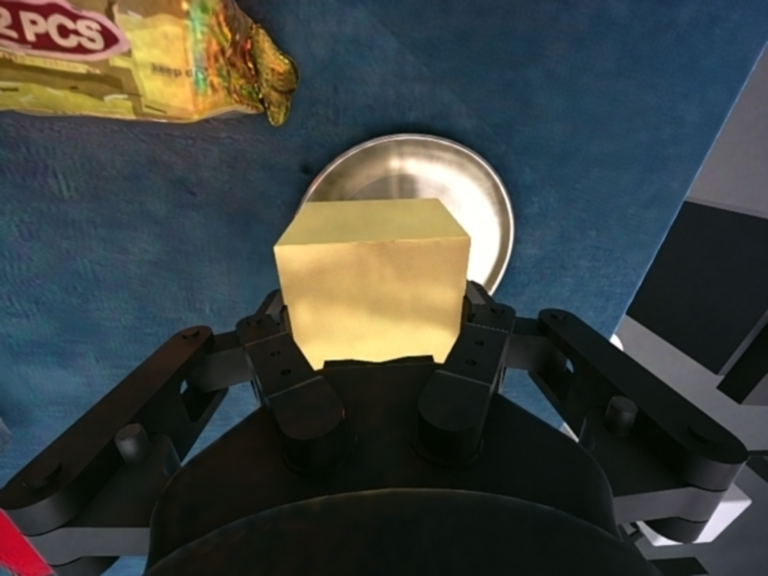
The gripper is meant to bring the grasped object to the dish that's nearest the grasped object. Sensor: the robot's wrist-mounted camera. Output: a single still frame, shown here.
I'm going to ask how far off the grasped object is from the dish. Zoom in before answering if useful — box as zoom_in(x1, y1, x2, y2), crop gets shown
zoom_in(90, 0, 530, 440)
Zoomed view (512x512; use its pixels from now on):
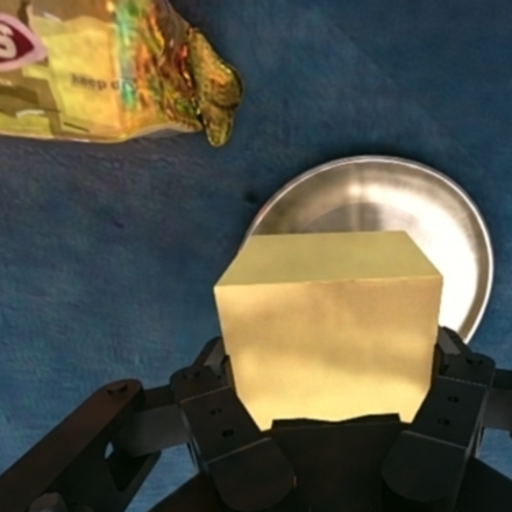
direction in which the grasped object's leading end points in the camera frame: [-0.05, -0.46, 0.89]

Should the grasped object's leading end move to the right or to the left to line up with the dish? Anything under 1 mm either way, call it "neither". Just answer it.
right

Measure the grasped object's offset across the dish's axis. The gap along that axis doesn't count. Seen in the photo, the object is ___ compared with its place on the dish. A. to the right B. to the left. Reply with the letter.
B
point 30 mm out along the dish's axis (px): [379, 324]

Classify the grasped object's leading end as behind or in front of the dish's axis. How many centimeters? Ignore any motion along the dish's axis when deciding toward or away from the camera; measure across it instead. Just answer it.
0.7 cm in front
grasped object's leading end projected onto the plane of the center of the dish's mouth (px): [330, 300]

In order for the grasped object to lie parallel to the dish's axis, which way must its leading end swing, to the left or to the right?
left
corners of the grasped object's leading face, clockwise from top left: [250, 235], [405, 229], [398, 358], [268, 364]
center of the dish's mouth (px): [368, 300]
